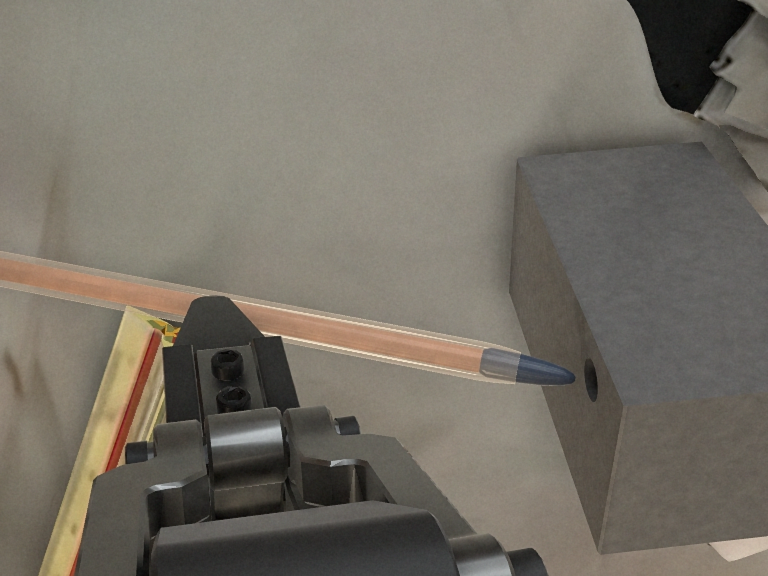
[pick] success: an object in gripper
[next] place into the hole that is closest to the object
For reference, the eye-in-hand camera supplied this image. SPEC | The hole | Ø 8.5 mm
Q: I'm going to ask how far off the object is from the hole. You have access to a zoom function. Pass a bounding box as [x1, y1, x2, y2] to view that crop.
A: [430, 280, 680, 530]
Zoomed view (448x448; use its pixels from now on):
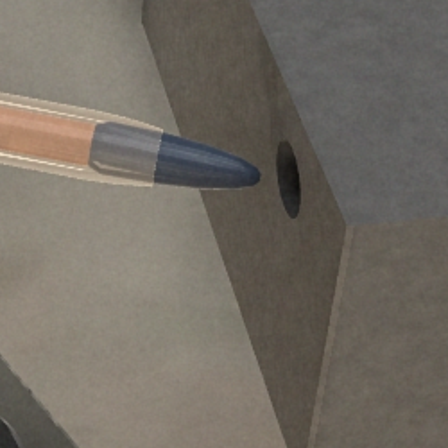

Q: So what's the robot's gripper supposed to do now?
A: Swing the object's back end 17° toward the bottom of the picture and 12° to the near side, pivoting on its leading end. Move the object 3 mm to the near side. Then slide it straight in.
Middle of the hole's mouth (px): x=288, y=178
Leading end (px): x=260, y=177
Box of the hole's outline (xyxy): [276, 138, 300, 218]
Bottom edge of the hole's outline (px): x=293, y=219
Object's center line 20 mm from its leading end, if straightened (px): x=77, y=195
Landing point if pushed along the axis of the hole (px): x=280, y=175
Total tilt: 21°
